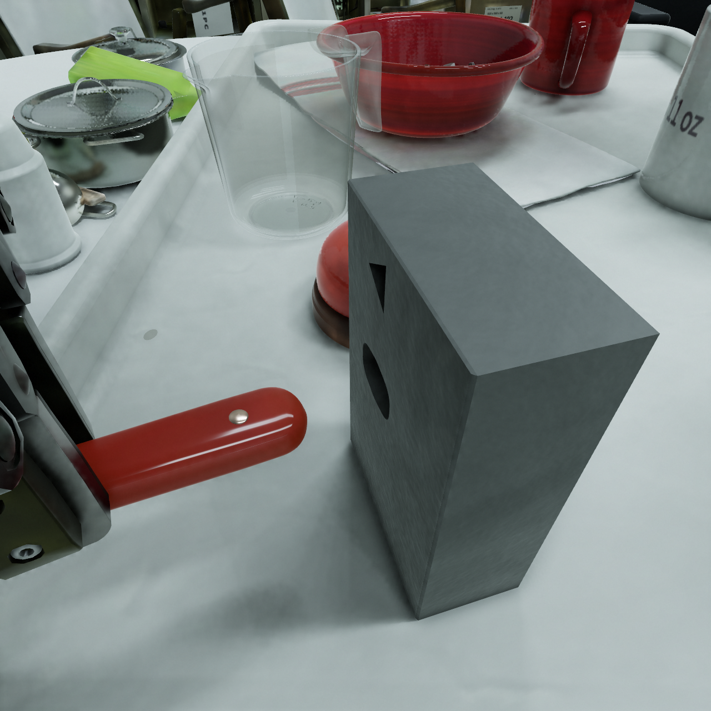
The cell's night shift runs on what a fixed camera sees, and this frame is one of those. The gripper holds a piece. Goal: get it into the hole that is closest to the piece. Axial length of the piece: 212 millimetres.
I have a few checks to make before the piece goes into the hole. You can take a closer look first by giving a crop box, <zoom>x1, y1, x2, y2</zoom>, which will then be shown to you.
<zoom>100, 190, 500, 590</zoom>
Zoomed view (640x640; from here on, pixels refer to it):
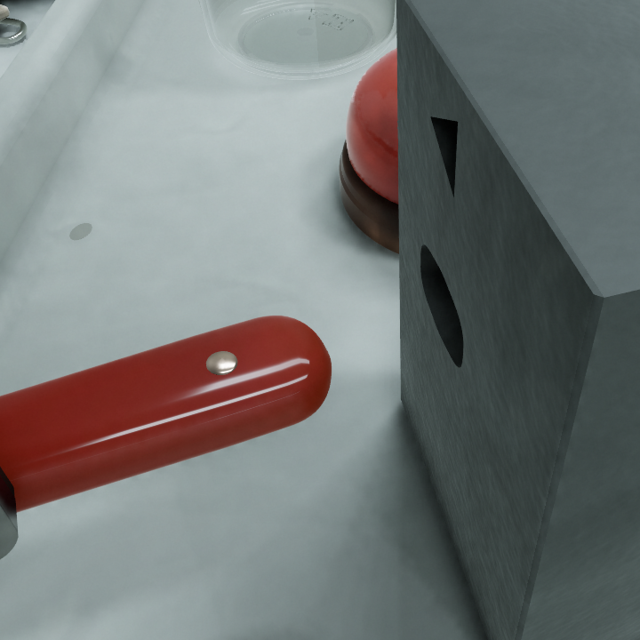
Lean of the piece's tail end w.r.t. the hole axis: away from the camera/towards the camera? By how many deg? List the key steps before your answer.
If it were straight, the piece would be seen about 85° from end-on
It's seen about 74° from end-on
Its tail end leans 85 - 74 = 11° towards the camera, so its leading end points away from the camera
=> Towards, 11°
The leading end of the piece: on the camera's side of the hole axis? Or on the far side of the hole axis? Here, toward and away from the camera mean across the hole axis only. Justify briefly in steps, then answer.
Leading end at (326, 353), hole at (440, 304)
Gap along the axis ≈ 18.9 mm
Pushed straight in, it lands at (438, 328)
Its miss has a component of 6.9 px away from the camera
Scale that way ≈ 1.42 px/mm
Offset = 6.9 / 1.42 = 4.9 mm
=> Far side
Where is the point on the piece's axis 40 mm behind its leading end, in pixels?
(63, 434)
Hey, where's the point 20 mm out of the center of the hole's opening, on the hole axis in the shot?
(317, 332)
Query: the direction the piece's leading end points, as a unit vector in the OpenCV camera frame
[0.89, -0.24, 0.39]
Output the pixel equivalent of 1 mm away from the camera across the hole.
1.5
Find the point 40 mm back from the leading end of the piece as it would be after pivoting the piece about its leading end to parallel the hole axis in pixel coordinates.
(65, 414)
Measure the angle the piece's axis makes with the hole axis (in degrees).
12°
